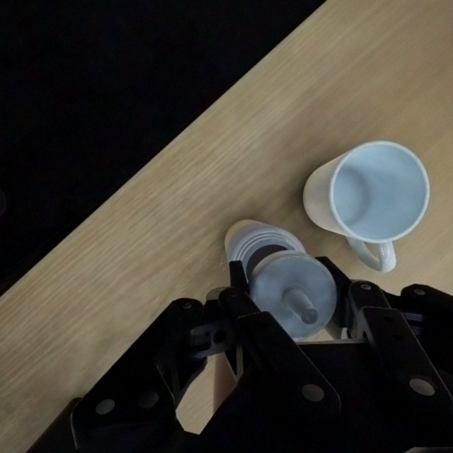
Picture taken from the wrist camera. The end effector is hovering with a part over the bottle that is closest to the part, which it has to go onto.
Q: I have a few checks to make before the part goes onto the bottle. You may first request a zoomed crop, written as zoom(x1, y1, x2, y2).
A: zoom(200, 200, 350, 350)
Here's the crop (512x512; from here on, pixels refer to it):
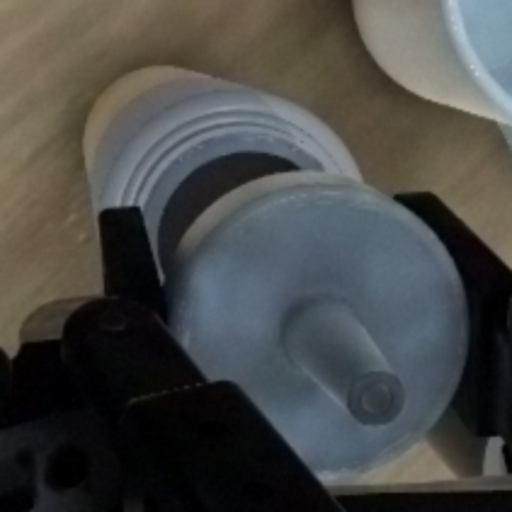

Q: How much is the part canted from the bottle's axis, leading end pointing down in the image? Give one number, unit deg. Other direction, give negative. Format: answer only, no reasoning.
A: 0

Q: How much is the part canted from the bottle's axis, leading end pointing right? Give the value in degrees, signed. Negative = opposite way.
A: 0

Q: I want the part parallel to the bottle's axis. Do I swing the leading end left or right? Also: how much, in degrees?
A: 0°

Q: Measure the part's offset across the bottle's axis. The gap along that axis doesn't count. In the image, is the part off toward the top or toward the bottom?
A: Bottom
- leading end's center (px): (302, 312)
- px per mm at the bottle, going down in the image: 6.1
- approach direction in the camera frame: [-0.03, -0.06, 1.00]
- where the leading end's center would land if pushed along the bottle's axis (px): (266, 271)
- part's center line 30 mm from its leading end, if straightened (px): (365, 386)
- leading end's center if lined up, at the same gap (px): (281, 279)
